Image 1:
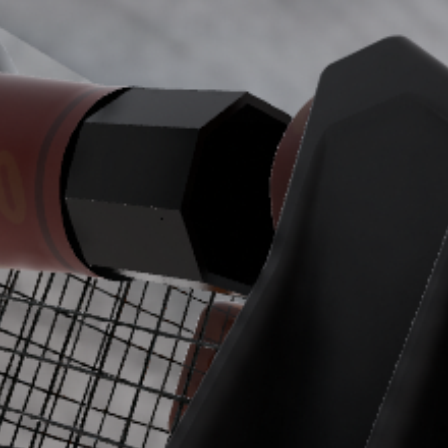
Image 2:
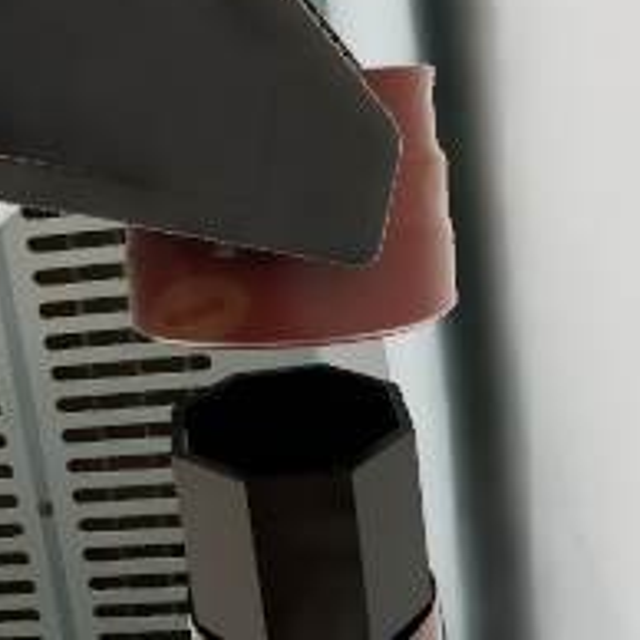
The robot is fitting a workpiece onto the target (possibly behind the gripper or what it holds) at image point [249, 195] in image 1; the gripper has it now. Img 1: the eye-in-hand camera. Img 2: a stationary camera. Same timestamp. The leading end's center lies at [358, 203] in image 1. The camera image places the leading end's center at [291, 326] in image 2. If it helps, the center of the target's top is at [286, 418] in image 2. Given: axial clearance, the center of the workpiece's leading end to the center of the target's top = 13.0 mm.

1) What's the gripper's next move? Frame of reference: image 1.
Tilt the workpiece's back end 5.8° down in the image and 14.6° away from the camera, pivoting on its leading end. Shift the workpiece 6.1 mm towards the camera. Then guide it straight on.

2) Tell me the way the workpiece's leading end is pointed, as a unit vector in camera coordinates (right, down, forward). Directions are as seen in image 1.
[-0.64, 0.12, 0.76]

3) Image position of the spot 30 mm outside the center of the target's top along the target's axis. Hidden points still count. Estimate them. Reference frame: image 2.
[252, 150]

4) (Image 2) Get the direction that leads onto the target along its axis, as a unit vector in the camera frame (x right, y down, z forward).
[0.16, 0.95, 0.26]

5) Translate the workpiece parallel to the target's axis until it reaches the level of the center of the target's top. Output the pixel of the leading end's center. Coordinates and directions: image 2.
[306, 443]

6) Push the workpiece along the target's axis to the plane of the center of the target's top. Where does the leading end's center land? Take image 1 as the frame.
[277, 195]
